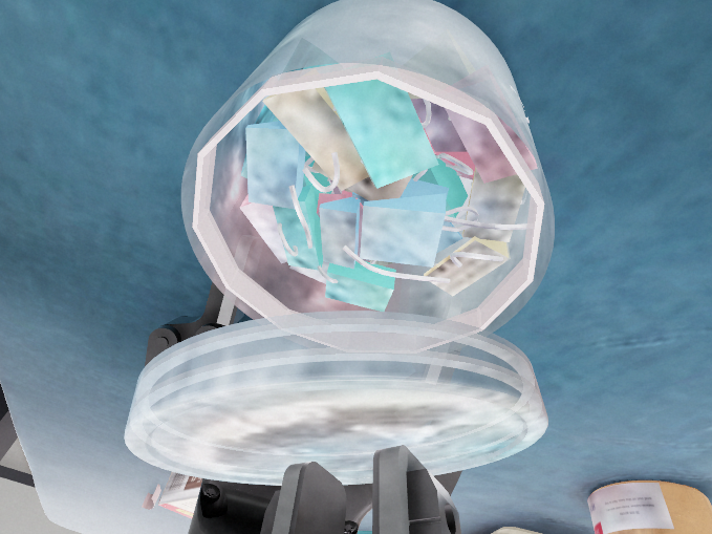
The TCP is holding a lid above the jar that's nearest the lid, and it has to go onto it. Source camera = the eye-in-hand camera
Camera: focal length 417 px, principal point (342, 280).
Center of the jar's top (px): (357, 253)
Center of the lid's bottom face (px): (337, 405)
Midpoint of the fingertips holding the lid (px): (358, 496)
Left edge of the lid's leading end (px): (145, 406)
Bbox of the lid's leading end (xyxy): [137, 310, 531, 449]
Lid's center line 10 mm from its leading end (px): (339, 443)
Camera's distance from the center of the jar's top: 11.4 cm
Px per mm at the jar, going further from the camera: 2.7
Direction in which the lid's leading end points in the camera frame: [-0.04, -0.82, 0.57]
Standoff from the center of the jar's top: 29.4 mm
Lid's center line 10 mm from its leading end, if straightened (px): (331, 440)
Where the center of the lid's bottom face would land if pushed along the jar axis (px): (353, 322)
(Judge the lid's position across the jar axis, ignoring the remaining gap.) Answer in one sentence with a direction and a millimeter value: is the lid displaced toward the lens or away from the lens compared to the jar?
It is displaced 29.9 mm away from the lens.
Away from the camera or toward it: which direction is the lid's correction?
Toward the camera.
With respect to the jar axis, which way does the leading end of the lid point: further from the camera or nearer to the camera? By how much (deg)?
9 degrees nearer
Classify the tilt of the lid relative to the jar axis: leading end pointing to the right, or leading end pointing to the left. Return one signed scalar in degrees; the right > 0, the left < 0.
-13
